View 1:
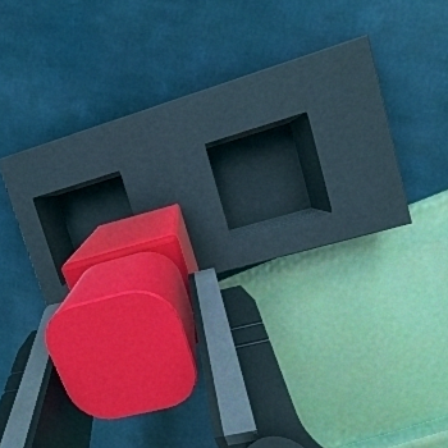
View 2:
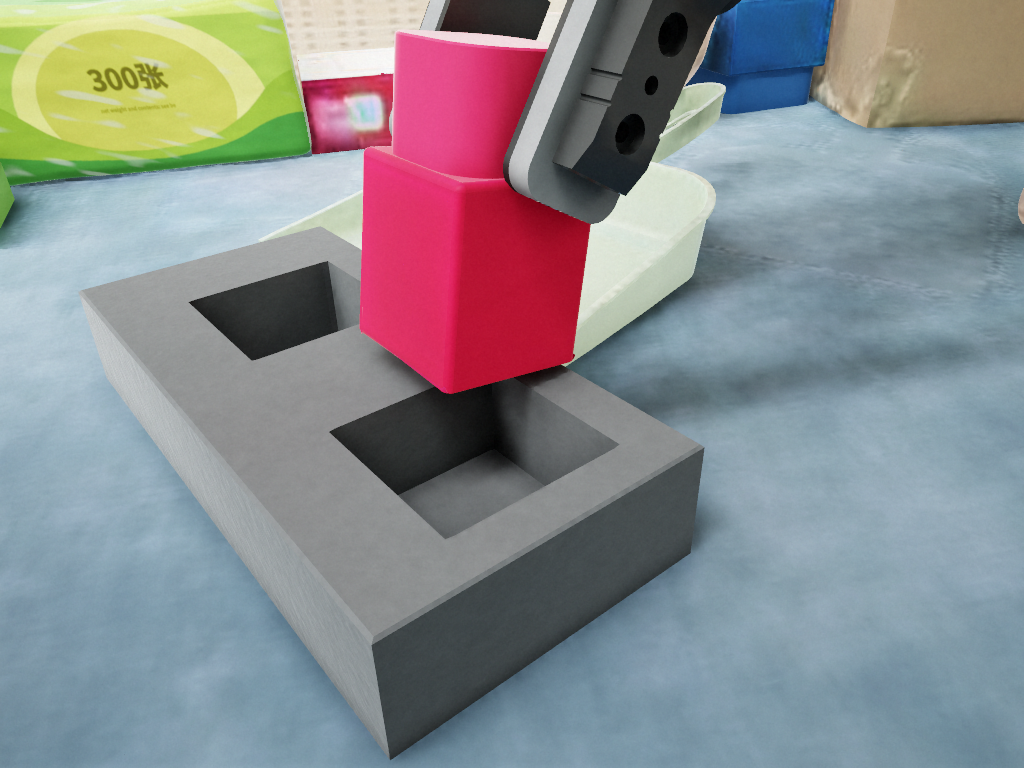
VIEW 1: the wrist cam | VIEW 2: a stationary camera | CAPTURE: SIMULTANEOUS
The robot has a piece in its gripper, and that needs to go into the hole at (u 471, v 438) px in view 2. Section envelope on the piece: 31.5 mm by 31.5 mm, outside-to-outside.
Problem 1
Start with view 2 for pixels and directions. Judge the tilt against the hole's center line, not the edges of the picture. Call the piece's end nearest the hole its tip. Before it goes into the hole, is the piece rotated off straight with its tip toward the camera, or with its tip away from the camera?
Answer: It's rotated with its tip toward the camera.

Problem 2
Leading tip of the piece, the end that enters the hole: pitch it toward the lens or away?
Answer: Away

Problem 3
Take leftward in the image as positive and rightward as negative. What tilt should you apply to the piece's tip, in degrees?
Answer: -6.7°

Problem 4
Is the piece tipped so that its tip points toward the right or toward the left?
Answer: Its tip points toward the left.

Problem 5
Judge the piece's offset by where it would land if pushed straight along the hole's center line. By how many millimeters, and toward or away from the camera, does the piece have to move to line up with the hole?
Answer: 25.9 mm toward the camera.

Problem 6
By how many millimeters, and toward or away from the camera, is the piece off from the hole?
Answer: 25.9 mm away from the camera.

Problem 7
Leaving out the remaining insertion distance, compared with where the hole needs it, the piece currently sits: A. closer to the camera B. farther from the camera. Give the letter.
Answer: B
